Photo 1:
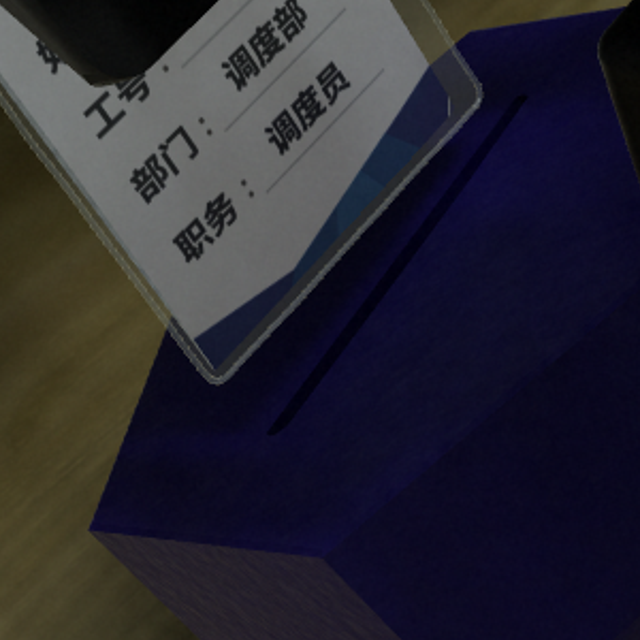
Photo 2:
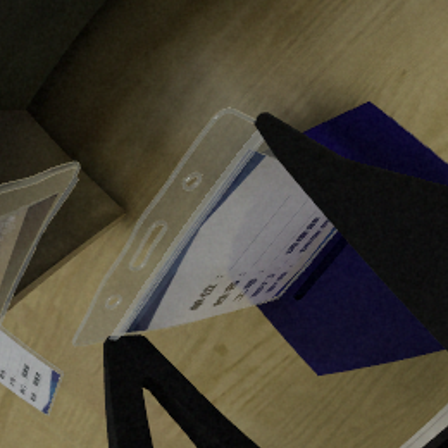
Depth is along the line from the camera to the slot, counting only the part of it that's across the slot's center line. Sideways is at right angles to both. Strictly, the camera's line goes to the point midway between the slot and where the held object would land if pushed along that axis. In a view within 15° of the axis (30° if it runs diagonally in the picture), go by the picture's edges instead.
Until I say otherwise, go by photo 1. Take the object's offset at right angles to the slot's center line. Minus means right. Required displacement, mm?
-3.9 mm
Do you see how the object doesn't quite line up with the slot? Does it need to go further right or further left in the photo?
It needs to go further right.
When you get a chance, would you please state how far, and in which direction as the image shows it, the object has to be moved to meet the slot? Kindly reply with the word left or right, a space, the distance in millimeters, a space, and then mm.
right 3.9 mm
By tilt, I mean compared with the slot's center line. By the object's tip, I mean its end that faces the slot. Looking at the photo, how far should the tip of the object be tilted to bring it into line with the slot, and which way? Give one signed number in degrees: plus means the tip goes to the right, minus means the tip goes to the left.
6.9°
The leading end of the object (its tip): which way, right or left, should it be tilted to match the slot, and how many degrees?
Right, 6.9°
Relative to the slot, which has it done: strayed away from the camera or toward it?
away
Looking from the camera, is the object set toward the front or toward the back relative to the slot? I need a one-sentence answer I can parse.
It is set toward the back.
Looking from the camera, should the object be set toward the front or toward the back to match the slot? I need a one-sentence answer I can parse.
It should be set toward the front.
